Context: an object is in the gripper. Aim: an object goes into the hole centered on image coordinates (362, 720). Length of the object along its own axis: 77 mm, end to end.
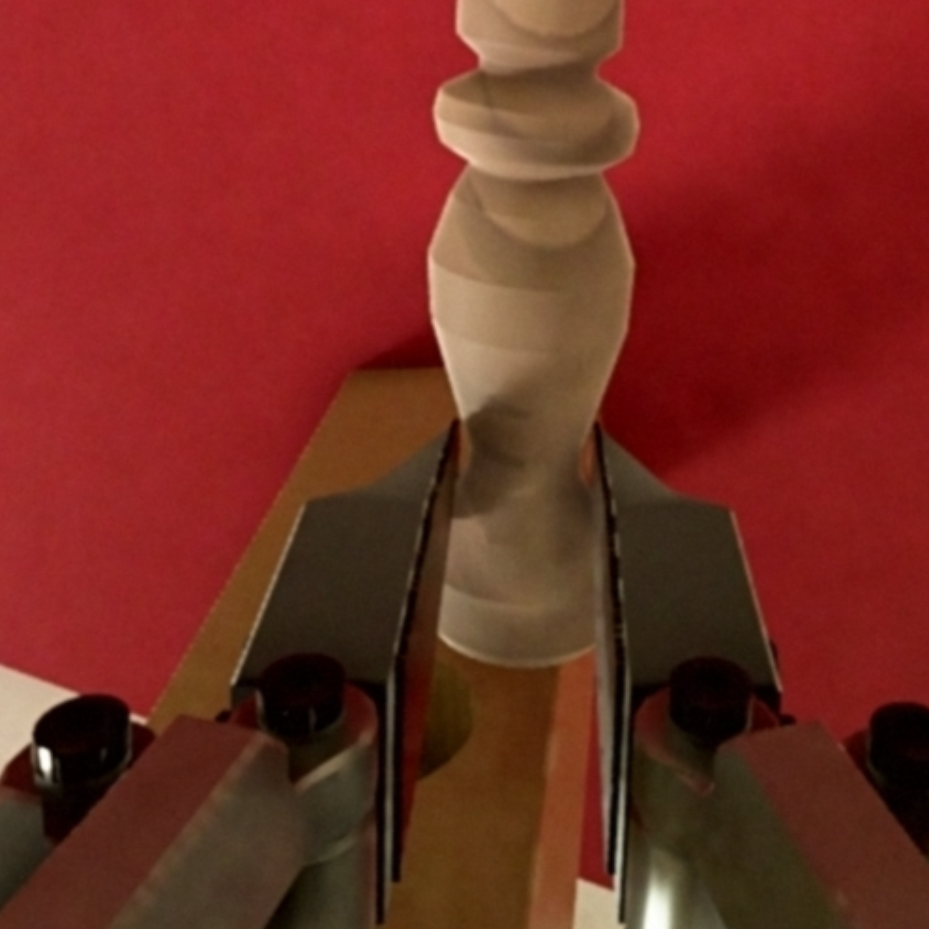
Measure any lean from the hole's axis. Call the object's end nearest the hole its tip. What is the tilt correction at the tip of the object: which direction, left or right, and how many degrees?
Right, 8°
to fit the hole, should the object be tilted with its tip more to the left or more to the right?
right
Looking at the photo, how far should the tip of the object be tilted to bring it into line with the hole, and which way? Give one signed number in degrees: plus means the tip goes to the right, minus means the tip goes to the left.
8°
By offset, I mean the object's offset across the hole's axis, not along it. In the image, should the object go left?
Yes
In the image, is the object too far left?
No
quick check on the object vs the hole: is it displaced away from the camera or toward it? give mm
toward the camera, 11.3 mm
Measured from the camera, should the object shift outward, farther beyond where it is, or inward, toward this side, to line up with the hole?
Outward
